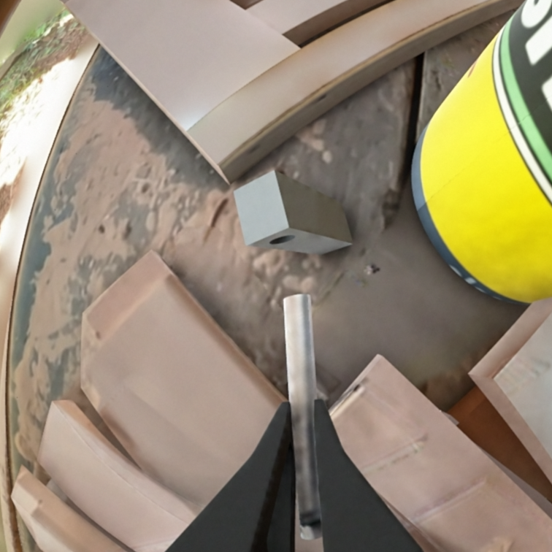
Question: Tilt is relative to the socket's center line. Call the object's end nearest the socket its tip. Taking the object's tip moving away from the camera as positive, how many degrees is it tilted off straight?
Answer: 11°
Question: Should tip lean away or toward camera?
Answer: toward
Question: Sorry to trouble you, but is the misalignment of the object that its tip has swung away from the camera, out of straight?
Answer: Yes
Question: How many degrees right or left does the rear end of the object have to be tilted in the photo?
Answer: 10° right.
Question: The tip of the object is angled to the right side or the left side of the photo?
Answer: It is angled to the right side.
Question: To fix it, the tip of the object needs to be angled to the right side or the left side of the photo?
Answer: It needs to be angled to the left side.
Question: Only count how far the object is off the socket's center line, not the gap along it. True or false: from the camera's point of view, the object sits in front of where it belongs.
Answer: True
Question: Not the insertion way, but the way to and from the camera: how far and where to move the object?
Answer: 14.8 mm farther from the camera
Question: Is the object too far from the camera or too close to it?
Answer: Too close to the camera, by 14.8 mm.
